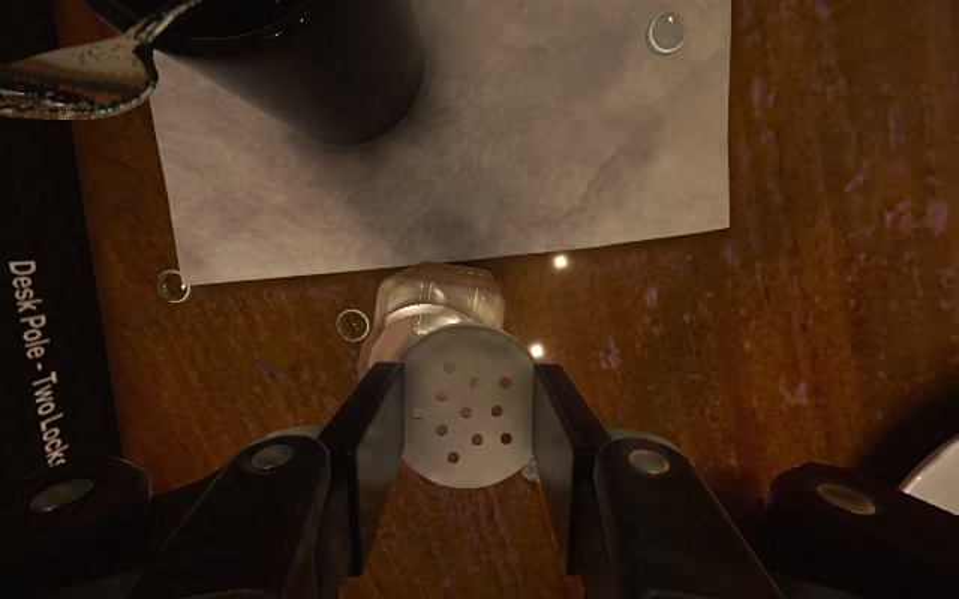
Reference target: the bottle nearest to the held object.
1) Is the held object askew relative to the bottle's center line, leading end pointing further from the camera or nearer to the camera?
further

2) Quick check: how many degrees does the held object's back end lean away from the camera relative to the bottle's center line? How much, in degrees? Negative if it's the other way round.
-6.6

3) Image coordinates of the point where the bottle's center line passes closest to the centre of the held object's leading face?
(426, 376)

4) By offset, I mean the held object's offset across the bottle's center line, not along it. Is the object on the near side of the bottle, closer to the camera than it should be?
No

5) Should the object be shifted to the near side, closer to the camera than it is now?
Yes

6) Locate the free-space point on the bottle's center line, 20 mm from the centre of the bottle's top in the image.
(416, 406)

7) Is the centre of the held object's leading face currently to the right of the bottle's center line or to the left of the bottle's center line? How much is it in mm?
right, 11.6 mm

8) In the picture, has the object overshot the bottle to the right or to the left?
It has overshot to the right.

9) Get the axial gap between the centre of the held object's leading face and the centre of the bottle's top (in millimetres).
2.9 mm

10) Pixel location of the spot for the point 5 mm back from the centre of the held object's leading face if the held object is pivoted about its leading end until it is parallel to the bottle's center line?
(467, 406)

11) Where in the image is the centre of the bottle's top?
(427, 372)

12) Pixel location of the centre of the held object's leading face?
(467, 397)

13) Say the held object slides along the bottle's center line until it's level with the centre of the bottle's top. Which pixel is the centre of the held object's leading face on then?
(467, 392)

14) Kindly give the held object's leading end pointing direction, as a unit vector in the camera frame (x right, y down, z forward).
[-0.02, -0.05, 1.00]
